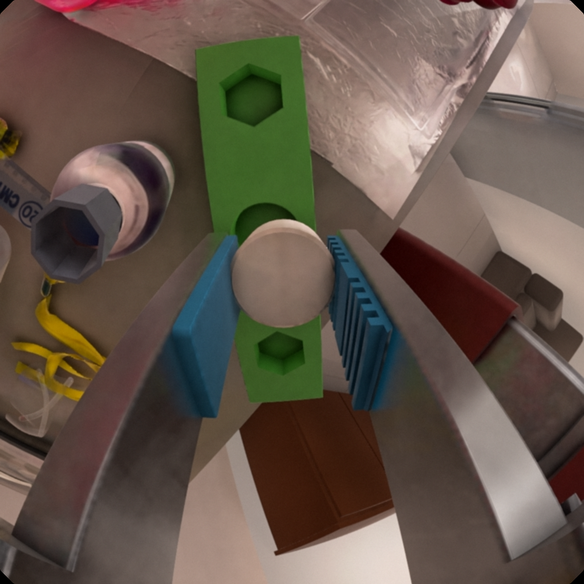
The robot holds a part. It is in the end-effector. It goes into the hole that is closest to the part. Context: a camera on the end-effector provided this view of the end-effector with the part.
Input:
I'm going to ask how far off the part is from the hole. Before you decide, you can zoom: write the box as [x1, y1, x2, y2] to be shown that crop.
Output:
[200, 180, 380, 360]
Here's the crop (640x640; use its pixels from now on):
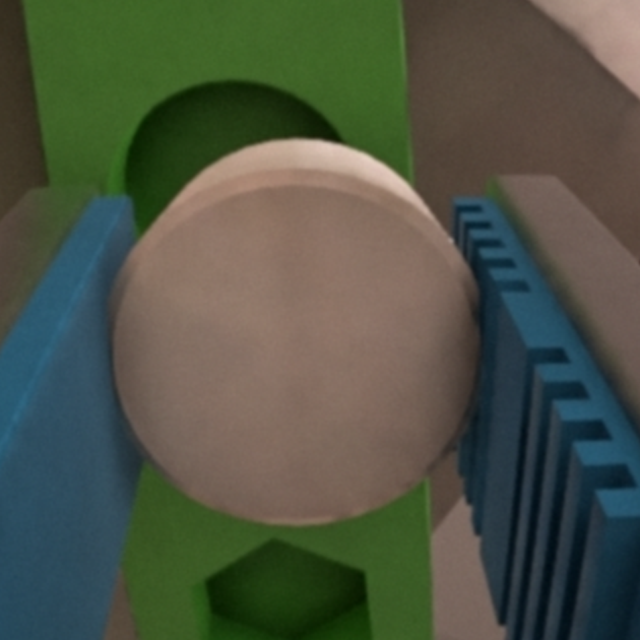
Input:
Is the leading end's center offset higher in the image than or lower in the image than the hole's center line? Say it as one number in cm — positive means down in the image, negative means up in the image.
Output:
0.05
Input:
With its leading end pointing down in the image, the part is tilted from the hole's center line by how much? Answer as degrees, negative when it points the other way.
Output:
4
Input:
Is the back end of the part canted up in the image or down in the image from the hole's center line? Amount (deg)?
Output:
4° up
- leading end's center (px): (297, 283)
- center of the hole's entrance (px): (232, 201)
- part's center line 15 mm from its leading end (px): (295, 328)
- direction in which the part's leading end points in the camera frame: [-0.02, -0.34, 0.94]
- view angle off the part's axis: 13°
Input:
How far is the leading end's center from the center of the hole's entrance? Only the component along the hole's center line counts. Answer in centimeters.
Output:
Unclear when looking along the axis: about 2.70 to 4.00 cm. A look from the side would settle it.
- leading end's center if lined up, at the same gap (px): (213, 279)
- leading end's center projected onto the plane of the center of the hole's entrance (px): (295, 204)
